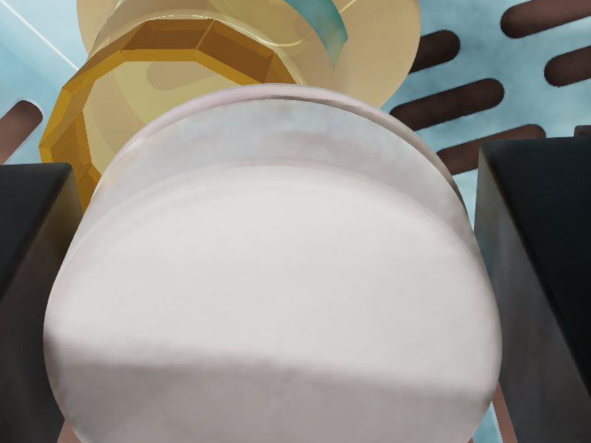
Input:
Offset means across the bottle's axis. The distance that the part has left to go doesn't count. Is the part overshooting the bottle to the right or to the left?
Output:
right
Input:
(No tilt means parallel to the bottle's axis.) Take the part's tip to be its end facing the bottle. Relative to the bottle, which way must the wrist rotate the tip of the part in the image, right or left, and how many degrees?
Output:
Right, 3.7 degrees
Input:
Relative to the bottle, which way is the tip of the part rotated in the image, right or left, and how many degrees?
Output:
Left, 3.7 degrees
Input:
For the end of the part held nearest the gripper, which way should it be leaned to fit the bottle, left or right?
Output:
left
